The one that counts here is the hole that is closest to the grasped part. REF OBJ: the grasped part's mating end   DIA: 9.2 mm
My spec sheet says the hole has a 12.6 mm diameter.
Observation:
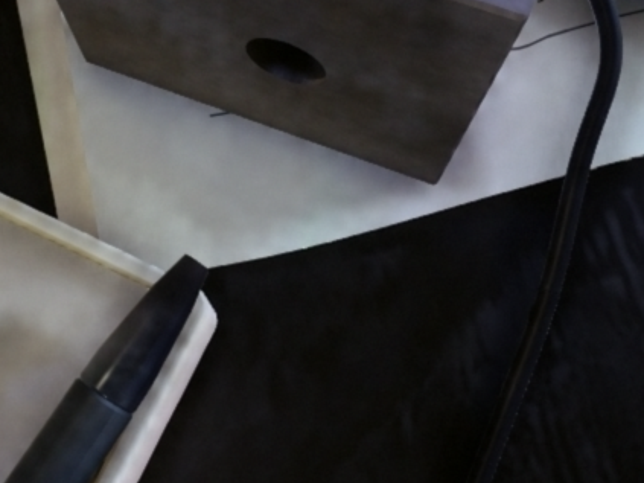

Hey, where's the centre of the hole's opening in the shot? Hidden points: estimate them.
[285, 62]
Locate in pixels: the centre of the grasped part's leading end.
[197, 261]
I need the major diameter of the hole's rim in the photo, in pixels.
86 px
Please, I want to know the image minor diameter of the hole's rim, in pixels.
35 px
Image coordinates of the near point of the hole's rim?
[292, 45]
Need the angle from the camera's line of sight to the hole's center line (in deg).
66°
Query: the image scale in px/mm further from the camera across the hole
2.8
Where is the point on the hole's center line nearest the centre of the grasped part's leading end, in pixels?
[200, 265]
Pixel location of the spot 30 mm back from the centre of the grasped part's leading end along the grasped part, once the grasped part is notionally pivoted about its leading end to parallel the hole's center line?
[107, 474]
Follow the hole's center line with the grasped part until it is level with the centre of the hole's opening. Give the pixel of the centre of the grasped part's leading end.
[283, 56]
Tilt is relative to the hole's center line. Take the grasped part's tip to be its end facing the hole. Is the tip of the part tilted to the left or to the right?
The tip is tilted to the right.
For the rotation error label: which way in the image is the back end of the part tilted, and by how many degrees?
Left, 12°
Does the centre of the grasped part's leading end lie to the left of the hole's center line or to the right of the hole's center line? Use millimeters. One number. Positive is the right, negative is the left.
-0.6
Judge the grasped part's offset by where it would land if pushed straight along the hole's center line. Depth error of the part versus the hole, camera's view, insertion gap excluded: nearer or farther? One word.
nearer
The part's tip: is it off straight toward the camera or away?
Toward, by 6°.
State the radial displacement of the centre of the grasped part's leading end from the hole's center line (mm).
1.7 mm
